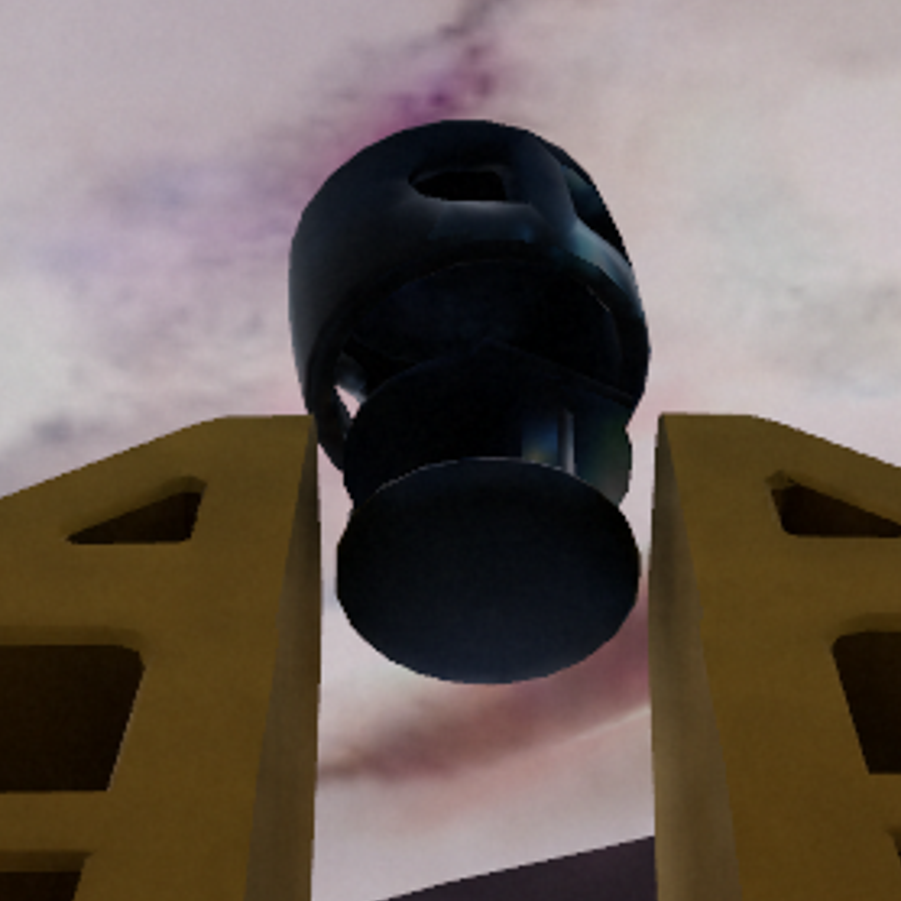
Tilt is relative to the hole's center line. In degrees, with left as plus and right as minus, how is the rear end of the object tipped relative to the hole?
+10°
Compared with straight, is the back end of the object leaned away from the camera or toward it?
Away from the camera
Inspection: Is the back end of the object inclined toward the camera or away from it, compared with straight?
The back end is inclined 4° away from the camera.
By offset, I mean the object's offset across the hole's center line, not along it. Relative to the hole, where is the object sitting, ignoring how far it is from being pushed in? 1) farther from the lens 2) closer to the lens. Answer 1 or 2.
1
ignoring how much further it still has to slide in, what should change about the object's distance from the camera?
make it closer
